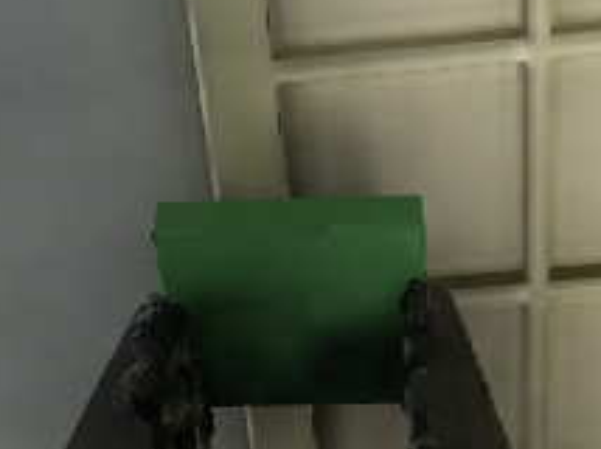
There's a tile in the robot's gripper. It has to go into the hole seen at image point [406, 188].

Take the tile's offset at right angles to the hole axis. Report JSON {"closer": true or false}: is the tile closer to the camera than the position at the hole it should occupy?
{"closer": false}
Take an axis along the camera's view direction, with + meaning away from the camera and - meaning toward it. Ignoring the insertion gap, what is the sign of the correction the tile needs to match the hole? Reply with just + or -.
-
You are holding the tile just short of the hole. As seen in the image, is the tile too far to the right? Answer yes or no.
No
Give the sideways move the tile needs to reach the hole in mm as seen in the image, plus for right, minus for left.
+12.0 mm
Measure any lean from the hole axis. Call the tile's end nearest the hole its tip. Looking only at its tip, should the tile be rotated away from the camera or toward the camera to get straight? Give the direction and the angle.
Away from the camera, 16°
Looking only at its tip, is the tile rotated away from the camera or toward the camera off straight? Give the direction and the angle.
Toward the camera, 16°
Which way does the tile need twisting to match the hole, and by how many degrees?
Counterclockwise, 2°
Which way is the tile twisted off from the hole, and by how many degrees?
Clockwise, 2°
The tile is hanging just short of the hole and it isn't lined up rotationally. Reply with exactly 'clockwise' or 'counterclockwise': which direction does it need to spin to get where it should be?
counterclockwise
